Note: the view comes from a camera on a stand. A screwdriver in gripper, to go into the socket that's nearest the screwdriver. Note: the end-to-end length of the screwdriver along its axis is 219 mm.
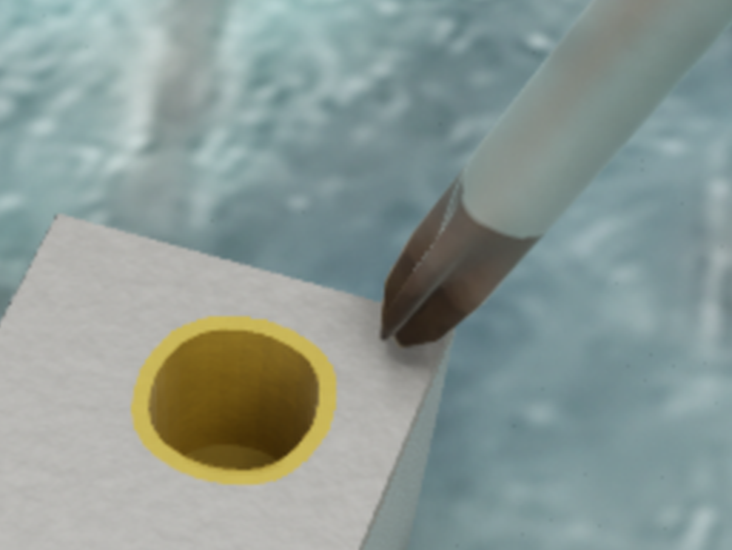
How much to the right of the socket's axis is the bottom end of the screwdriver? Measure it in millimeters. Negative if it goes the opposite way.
9
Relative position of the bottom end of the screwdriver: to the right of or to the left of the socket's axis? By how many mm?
Right, 9 mm
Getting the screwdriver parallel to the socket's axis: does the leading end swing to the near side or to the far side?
Far side
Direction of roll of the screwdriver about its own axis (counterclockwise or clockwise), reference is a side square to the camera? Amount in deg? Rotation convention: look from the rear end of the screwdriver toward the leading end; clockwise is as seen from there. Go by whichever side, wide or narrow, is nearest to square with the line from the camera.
Counterclockwise, 26°
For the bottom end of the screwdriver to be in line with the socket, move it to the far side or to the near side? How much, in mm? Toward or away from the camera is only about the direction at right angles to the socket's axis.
Near side, 4 mm
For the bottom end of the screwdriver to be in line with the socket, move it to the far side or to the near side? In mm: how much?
Near side, 4 mm
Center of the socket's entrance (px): (233, 398)
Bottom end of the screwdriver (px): (392, 334)
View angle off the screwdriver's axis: 46°
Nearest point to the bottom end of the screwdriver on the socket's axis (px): (234, 382)
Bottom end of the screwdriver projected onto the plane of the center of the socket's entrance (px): (389, 350)
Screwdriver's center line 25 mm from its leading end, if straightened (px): (441, 42)
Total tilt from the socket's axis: 23°
